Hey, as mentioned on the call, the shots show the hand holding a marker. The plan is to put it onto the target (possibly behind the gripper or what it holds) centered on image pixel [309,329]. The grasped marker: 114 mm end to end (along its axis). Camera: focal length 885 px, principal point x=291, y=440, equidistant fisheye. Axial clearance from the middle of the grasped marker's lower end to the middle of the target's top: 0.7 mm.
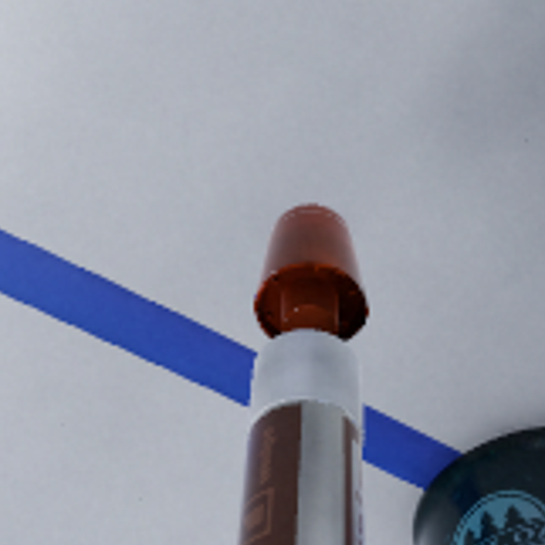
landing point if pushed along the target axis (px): x=307, y=368
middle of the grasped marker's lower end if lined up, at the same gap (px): x=309, y=331
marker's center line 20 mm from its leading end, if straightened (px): x=305, y=457
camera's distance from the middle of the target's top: 14.1 cm
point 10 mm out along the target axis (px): x=308, y=368

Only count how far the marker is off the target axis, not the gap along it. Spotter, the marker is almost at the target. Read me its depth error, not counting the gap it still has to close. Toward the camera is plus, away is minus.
-8.2 mm
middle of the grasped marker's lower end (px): x=307, y=371
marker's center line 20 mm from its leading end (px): x=304, y=458
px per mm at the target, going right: 6.3
